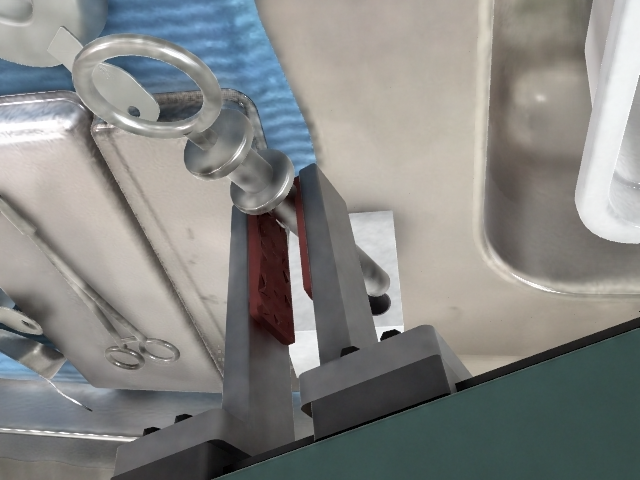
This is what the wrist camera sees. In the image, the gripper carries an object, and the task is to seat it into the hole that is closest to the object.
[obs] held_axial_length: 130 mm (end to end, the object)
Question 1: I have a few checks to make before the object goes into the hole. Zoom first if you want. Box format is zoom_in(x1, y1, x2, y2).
zoom_in(330, 240, 450, 360)
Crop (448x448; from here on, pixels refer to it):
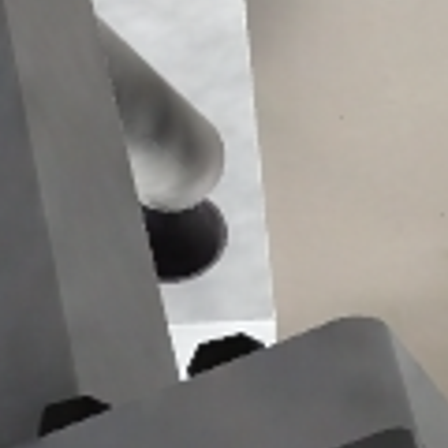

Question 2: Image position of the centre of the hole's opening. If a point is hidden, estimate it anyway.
(166, 234)

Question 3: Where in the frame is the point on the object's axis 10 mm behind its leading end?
(139, 130)

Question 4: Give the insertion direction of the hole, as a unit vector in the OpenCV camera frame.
[0.12, 0.66, 0.74]

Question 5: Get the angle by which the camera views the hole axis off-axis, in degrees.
35.0 deg

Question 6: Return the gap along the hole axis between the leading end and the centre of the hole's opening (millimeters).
19 mm

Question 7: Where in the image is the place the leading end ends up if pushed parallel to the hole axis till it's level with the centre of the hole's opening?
(190, 276)

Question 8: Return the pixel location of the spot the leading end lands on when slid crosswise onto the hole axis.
(156, 124)

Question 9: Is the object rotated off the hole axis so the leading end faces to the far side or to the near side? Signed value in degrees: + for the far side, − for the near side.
13.6

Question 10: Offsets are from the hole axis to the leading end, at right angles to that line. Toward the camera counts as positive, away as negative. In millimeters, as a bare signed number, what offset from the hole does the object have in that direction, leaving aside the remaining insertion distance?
5

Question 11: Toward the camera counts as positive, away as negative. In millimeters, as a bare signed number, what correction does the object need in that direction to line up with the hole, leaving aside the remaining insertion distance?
-5
